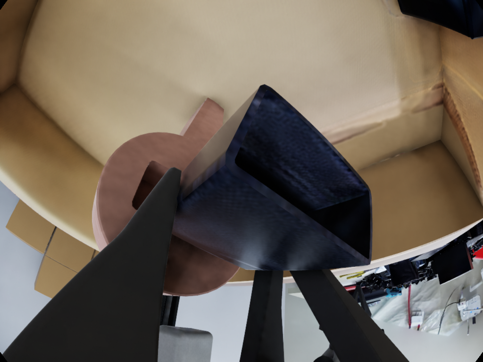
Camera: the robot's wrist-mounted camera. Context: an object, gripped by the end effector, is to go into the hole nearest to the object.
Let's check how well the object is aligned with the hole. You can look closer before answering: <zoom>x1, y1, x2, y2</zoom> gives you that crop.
<zoom>40, 62, 340, 362</zoom>
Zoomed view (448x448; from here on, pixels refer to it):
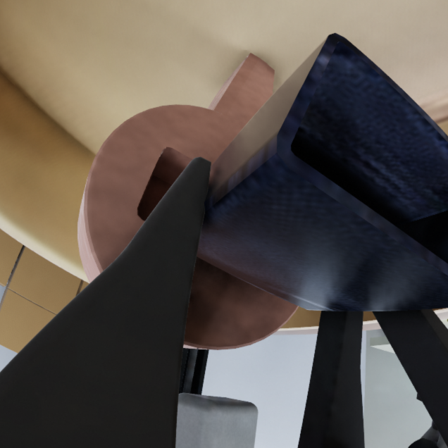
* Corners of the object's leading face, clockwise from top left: (210, 164), (333, 240), (311, 312), (168, 241)

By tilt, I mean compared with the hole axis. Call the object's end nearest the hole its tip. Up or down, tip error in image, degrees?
Up 1.7°
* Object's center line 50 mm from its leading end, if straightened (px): (440, 149)
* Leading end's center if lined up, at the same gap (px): (235, 201)

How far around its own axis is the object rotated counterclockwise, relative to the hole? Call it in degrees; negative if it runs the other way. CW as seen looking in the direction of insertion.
-8.3
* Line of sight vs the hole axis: 36.4°
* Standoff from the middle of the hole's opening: 9 mm

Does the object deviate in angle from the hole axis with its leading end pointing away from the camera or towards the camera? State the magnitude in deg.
Away, 13.6°

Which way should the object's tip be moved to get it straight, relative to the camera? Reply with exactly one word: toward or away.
toward
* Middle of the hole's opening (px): (219, 212)
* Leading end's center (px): (261, 242)
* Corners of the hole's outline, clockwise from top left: (165, 144), (282, 208), (275, 276), (134, 215)

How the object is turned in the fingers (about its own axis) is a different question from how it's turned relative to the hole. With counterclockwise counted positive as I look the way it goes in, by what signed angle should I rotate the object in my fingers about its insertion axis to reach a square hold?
8.4°
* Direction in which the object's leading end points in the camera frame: [-0.54, 0.32, 0.78]
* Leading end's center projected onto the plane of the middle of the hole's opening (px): (244, 250)

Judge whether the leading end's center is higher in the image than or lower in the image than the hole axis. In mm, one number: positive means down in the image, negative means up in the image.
13

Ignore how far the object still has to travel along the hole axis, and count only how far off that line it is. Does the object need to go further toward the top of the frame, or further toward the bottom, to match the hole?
Further toward the top
